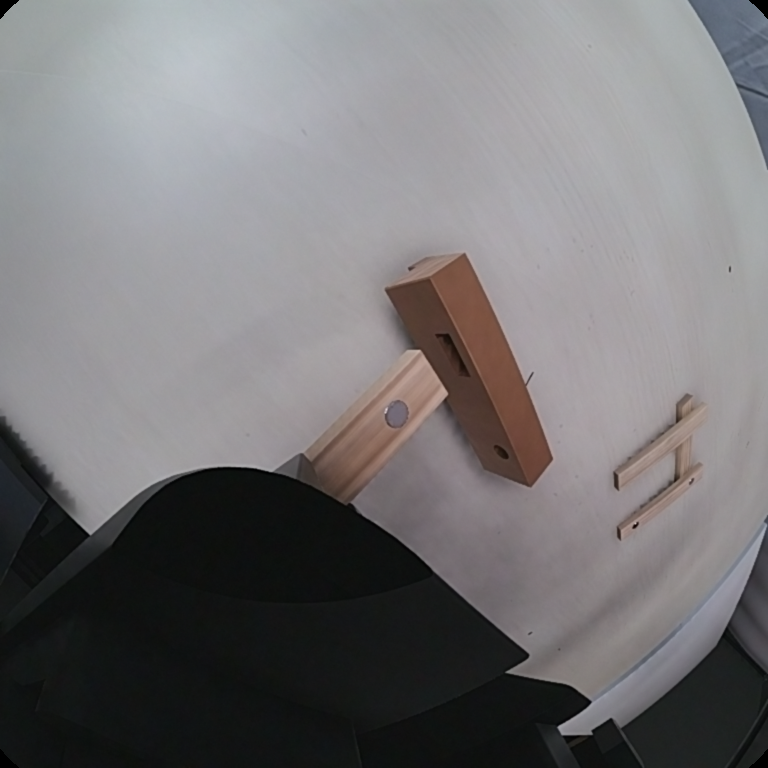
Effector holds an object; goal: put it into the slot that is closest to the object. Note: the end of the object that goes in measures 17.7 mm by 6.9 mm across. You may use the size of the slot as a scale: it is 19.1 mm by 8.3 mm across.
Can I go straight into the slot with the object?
Not yet. Tilt the object's rear end 5° up in the image, pivoting on its leading end. Move the object 0.001 m down in the image and 0.015 m away from the camera. Then push it straight in.

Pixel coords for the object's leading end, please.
(428, 371)

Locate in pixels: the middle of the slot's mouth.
(453, 355)

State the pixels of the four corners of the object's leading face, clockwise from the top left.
(407, 349), (420, 349), (449, 394), (434, 392)

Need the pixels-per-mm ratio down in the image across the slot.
2.7

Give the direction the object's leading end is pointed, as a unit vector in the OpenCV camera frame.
[0.66, -0.66, 0.36]

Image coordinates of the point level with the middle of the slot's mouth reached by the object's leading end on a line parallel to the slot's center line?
(467, 337)
